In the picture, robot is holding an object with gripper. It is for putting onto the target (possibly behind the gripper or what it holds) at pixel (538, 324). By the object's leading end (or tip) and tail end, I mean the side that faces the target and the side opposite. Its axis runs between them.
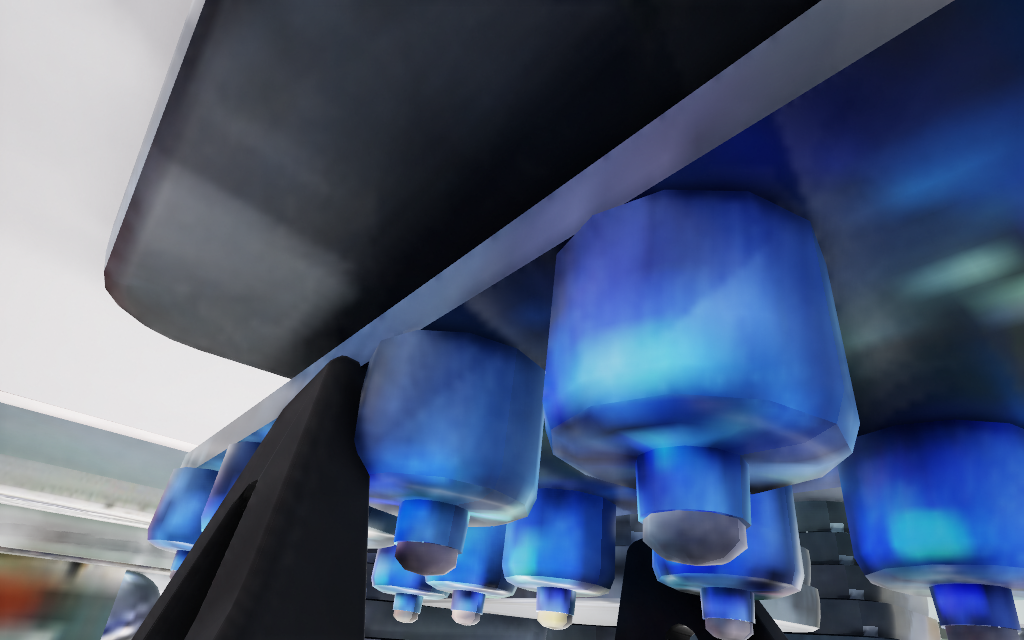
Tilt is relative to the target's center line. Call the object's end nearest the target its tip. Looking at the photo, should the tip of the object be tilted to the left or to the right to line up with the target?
To the left.
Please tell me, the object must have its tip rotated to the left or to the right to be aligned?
To the left.
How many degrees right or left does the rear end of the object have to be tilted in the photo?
2.9° right.
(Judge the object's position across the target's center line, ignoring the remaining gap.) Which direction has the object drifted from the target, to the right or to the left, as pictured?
It has drifted to the right.
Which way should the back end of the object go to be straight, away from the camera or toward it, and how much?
Away from the camera, 1.7 degrees.
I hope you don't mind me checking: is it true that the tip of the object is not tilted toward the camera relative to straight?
Yes
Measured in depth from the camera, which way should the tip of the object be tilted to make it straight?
Toward the camera
